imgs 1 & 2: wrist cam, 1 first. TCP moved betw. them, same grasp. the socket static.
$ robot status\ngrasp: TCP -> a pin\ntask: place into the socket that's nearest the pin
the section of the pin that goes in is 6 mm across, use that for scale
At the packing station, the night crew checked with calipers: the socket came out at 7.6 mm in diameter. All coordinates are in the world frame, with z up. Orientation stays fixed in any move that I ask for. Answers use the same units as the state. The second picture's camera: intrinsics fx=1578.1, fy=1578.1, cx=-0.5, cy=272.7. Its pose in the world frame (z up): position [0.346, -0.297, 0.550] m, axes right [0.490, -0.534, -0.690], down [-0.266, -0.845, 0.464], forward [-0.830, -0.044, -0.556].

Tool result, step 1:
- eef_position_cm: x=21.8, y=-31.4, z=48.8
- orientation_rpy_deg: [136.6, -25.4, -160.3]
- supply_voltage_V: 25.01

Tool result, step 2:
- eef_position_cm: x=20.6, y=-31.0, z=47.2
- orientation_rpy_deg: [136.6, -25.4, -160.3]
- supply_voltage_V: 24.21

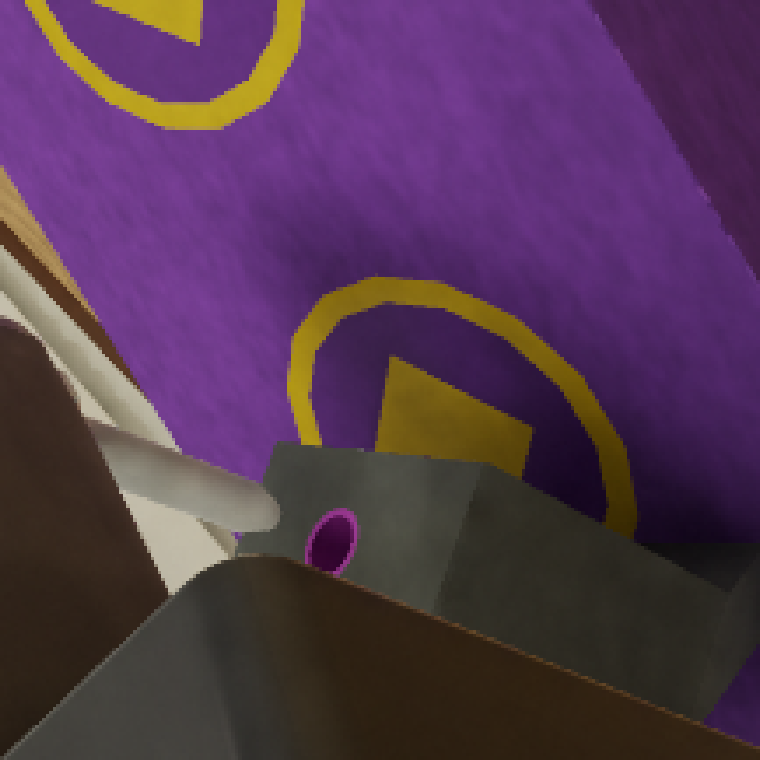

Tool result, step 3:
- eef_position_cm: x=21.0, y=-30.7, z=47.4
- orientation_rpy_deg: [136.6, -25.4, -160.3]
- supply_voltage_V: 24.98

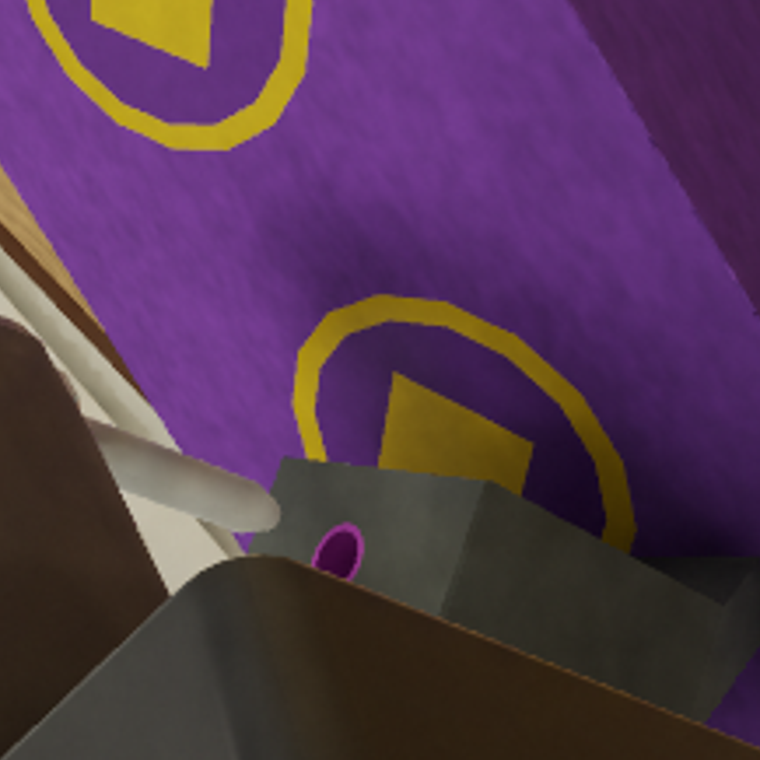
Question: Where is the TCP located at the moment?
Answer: x=21.0, y=-30.7, z=47.4
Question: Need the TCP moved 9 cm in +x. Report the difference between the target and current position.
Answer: x=9.0, y=0.0, z=0.0
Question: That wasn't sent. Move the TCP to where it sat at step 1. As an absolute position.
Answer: x=21.8, y=-31.4, z=48.8
